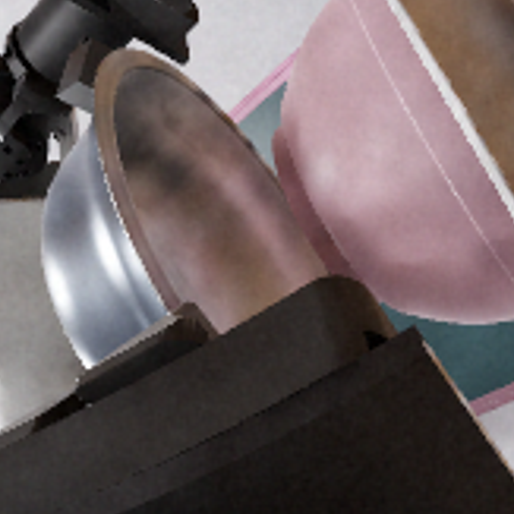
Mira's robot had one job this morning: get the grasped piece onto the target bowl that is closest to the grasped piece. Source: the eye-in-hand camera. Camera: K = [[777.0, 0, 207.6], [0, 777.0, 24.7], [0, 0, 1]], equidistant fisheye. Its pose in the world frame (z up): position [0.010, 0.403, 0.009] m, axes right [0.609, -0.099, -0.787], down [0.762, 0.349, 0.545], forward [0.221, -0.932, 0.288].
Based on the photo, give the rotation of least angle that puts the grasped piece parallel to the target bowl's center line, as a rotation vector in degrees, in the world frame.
[5, 0, 0]

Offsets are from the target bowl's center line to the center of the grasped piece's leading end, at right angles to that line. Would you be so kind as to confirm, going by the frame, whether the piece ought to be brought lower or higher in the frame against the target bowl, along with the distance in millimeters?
Lower, 3 mm

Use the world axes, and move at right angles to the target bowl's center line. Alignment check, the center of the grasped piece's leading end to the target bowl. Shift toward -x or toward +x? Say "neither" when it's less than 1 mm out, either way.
+x

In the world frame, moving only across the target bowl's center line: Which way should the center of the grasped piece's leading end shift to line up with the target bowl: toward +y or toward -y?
-y

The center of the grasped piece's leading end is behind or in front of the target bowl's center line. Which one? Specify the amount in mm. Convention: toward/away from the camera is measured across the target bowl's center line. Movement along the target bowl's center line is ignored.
Unclear from this view: probably between 8 mm in front and 7 mm behind. I'd look again from closer, or from another side.

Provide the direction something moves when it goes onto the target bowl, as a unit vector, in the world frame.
[0.00, 0.00, -1.00]

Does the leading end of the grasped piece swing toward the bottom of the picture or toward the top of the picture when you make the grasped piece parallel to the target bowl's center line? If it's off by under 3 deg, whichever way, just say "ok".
ok

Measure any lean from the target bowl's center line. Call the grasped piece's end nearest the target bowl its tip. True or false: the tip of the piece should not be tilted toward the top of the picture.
True

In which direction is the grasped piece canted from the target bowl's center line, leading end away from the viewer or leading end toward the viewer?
away

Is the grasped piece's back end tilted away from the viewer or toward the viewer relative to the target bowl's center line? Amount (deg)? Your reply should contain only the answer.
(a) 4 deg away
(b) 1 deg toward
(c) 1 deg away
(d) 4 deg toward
d

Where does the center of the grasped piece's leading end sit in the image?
(256, 243)

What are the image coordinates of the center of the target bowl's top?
(330, 214)

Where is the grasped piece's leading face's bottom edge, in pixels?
(377, 440)

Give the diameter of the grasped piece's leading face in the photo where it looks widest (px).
477

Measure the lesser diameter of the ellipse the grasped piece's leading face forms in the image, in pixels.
160

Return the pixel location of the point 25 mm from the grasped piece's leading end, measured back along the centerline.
(195, 279)

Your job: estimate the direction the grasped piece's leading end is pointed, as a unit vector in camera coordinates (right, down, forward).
[0.80, -0.56, -0.21]

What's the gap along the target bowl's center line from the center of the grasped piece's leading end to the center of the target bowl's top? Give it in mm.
25 mm

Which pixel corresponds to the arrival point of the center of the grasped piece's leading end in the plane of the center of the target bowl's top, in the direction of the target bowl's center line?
(321, 207)
